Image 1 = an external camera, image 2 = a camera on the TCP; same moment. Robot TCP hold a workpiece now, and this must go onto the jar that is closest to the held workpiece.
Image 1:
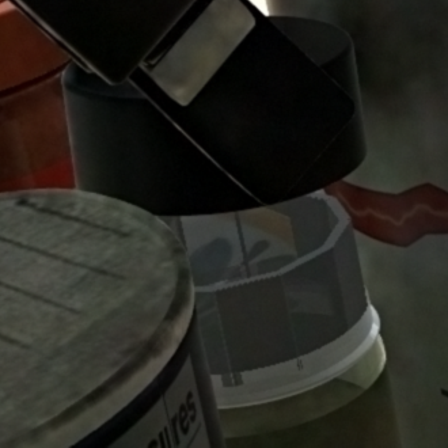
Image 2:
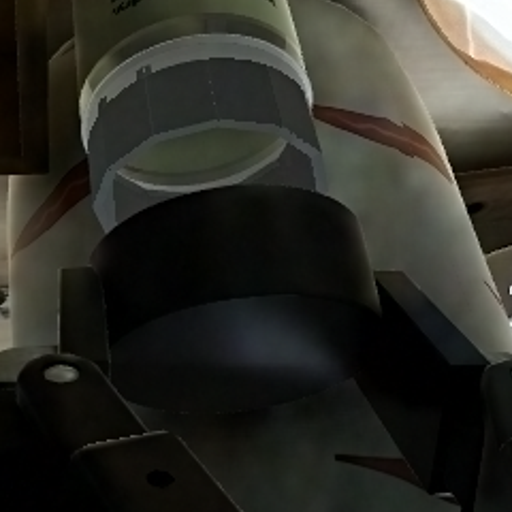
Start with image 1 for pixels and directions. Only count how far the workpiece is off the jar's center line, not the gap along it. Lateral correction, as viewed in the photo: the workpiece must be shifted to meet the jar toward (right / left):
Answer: Left

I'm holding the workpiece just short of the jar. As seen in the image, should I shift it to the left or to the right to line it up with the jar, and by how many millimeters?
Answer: To the left, 2.1 mm

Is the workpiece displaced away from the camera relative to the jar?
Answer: Yes

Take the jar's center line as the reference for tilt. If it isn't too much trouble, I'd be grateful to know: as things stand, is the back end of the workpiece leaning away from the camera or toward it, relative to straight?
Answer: Away

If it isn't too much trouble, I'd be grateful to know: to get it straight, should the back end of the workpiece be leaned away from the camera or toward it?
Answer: Toward

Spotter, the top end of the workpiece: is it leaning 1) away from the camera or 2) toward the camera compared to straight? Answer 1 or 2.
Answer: 1

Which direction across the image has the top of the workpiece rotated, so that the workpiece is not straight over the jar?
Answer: Right
